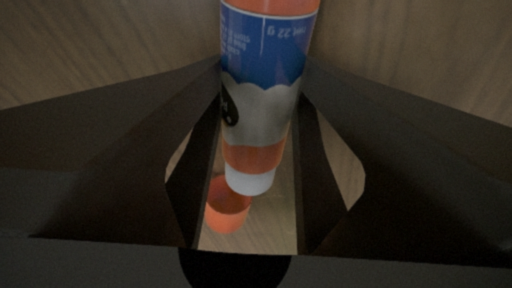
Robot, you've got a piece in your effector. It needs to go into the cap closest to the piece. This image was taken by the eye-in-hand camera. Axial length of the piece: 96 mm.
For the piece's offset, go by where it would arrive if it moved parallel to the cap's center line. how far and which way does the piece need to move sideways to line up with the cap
8.6 mm left

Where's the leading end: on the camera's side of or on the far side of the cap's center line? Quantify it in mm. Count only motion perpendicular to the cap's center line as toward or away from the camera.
1.5 mm to the camera's side

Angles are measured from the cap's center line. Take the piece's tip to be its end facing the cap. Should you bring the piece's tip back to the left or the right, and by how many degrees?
The left, 5°
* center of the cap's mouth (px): [229, 192]
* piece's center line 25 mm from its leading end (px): [253, 139]
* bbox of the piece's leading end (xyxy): [225, 157, 273, 196]
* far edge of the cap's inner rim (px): [233, 175]
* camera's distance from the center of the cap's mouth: 14.1 cm
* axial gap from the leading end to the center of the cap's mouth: 21.7 mm
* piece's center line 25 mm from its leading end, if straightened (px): [258, 140]
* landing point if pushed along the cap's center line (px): [243, 198]
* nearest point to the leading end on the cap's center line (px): [233, 169]
